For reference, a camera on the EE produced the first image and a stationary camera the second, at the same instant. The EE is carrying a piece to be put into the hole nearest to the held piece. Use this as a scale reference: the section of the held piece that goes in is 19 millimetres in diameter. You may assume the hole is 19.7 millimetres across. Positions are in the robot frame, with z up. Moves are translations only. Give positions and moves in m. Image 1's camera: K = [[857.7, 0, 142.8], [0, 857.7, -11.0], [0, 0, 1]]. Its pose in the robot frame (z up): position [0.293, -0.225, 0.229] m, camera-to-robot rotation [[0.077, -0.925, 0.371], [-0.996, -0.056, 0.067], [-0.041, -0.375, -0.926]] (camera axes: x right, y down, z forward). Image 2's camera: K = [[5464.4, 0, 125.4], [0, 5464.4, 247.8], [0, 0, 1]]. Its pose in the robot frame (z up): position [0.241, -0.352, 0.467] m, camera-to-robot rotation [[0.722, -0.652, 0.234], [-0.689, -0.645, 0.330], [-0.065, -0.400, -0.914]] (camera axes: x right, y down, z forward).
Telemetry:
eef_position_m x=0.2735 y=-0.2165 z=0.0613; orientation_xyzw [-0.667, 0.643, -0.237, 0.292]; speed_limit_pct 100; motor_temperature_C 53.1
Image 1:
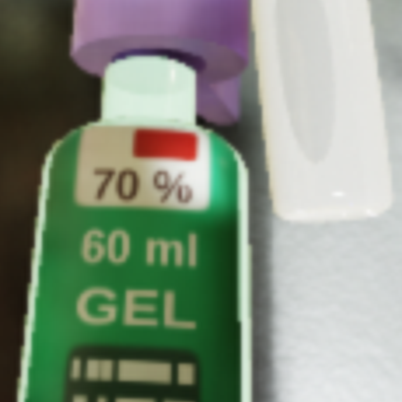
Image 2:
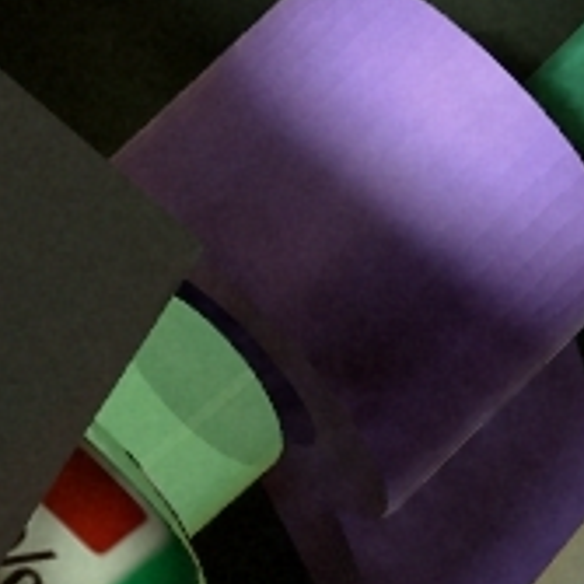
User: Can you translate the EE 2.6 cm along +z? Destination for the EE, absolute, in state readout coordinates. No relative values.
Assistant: x=0.2735 y=-0.2165 z=0.0873
